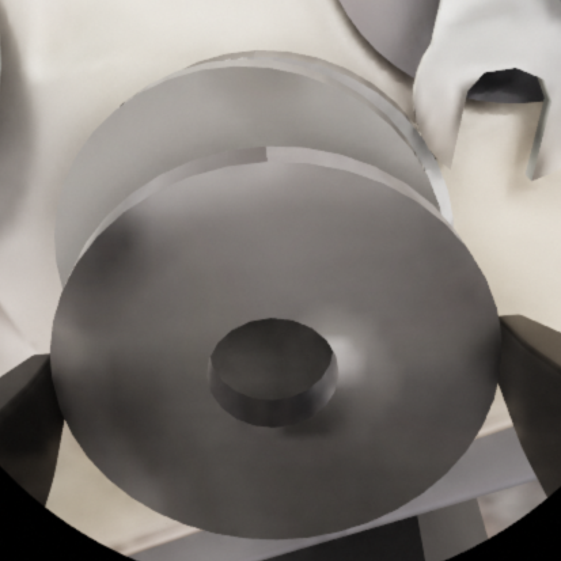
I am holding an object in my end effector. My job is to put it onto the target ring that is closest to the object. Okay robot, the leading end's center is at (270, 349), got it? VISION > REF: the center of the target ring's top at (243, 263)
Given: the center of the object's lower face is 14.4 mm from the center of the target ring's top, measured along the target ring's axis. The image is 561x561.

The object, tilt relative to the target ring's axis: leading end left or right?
left

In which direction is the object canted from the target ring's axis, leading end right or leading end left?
left

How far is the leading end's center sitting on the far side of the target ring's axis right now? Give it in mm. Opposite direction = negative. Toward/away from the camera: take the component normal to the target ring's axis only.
+8.6

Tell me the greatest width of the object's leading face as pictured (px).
426 px

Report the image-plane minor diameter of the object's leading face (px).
360 px

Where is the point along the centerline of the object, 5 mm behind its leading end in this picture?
(272, 365)

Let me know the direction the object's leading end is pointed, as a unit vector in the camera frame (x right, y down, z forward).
[0.04, -0.41, 0.91]

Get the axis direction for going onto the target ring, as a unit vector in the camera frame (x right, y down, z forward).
[0.13, -0.39, 0.91]

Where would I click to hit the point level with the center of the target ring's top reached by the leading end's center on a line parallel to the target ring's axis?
(275, 309)

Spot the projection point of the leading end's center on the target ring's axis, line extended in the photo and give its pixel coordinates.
(235, 299)
